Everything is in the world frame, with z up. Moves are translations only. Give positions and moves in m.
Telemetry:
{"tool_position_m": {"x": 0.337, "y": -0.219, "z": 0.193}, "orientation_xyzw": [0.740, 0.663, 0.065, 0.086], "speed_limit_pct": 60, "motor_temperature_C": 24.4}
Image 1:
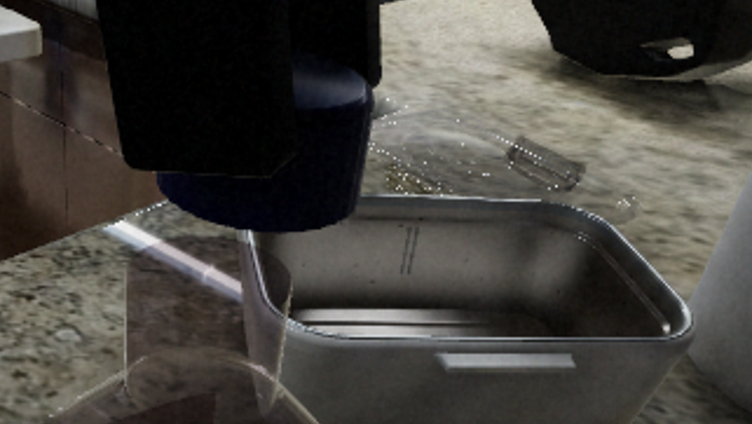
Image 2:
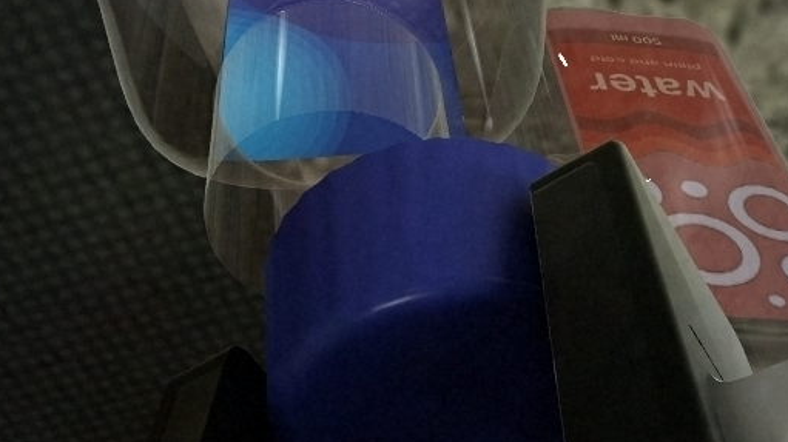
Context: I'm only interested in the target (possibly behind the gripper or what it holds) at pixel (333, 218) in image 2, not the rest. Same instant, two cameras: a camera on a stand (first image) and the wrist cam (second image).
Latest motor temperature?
24.4 C
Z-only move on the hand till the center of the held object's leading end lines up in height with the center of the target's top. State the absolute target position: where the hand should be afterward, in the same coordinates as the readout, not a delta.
{"x": 0.337, "y": -0.219, "z": 0.180}
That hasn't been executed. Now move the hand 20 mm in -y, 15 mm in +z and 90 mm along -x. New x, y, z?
{"x": 0.247, "y": -0.239, "z": 0.208}
